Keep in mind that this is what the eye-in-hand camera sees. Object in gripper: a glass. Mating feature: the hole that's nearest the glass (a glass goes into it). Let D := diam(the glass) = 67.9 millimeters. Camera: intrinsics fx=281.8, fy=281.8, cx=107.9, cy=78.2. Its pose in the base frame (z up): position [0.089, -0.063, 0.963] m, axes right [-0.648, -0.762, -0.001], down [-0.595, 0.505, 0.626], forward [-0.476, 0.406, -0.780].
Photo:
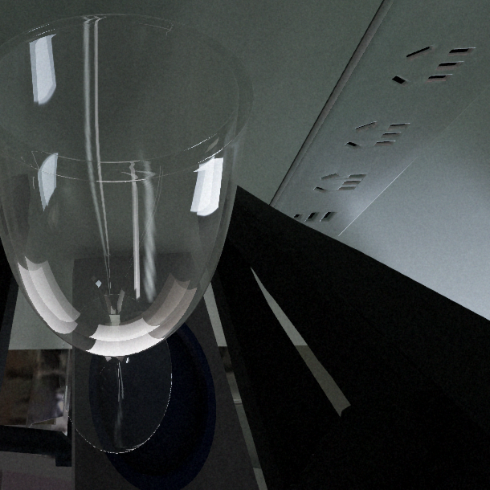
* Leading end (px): (115, 361)
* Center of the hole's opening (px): (152, 381)
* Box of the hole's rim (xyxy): [96, 310, 207, 477]
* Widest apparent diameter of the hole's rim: 169 px
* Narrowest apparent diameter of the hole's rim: 109 px
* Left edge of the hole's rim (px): (96, 380)
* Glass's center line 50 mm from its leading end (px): (115, 336)
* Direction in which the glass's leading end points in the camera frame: [0.02, 0.83, 0.56]
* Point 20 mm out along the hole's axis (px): (159, 377)
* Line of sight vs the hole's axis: 14°
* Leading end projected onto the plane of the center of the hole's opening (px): (113, 363)
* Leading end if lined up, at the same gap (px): (154, 380)
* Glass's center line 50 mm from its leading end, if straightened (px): (129, 346)

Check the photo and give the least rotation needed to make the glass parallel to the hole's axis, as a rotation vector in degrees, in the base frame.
[-3, -3, -8]

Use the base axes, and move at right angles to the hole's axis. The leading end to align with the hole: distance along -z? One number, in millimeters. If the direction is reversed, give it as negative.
-8

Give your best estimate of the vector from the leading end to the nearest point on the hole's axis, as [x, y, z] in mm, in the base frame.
[-17.5, -16.0, 7.5]

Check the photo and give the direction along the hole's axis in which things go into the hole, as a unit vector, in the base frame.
[-0.67, 0.74, 0.00]

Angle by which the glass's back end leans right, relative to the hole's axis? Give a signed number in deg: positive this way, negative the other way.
-8

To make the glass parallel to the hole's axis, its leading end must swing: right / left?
Left

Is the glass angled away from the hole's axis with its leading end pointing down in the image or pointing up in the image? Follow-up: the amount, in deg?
Down, 5°

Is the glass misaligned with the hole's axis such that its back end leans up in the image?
Yes

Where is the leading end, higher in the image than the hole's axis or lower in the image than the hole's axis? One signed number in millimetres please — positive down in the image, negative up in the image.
-8

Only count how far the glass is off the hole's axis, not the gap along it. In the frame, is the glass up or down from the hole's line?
It's up from the line in the frame.
